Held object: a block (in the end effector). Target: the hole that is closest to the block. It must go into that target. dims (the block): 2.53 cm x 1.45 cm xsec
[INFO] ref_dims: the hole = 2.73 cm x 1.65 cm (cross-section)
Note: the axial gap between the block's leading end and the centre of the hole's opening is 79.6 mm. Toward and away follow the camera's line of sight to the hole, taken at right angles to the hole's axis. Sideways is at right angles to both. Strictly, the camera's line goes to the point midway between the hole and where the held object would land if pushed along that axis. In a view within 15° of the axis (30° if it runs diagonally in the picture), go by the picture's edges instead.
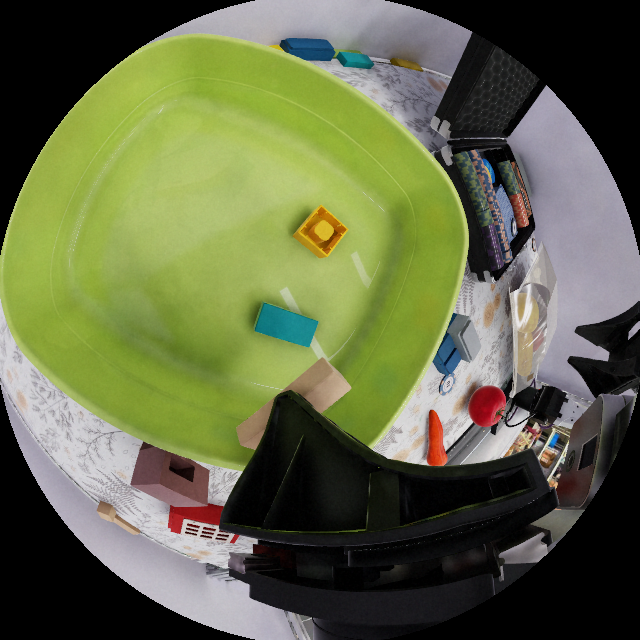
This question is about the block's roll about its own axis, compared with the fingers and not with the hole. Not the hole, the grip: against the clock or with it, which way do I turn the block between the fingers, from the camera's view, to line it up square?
with
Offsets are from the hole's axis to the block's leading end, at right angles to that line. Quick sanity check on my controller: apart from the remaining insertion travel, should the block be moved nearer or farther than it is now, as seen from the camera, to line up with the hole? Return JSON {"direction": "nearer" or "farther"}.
{"direction": "farther"}
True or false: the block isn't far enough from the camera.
True
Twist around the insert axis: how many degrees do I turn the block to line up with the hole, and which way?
9°, clockwise
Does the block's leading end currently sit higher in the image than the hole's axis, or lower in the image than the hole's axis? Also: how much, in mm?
higher, 8.0 mm
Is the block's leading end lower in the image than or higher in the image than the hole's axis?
higher
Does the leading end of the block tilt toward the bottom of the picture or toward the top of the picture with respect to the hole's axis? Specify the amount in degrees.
down, 15 degrees
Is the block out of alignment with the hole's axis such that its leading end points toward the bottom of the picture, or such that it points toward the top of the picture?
down
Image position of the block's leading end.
(251, 441)
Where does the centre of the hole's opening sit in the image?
(182, 468)
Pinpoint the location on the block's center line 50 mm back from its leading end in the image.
(306, 398)
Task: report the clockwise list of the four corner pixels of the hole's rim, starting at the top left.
(172, 452), (194, 466), (193, 482), (168, 469)
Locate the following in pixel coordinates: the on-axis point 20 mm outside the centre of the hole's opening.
(198, 465)
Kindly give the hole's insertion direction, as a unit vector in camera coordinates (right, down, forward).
[-0.90, 0.43, 0.03]
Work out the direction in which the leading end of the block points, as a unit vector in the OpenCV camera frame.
[-0.75, 0.66, -0.01]
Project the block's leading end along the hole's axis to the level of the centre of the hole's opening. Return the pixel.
(176, 459)
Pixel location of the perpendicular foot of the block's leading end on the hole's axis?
(258, 451)
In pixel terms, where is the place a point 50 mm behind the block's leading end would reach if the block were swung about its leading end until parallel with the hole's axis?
(319, 417)
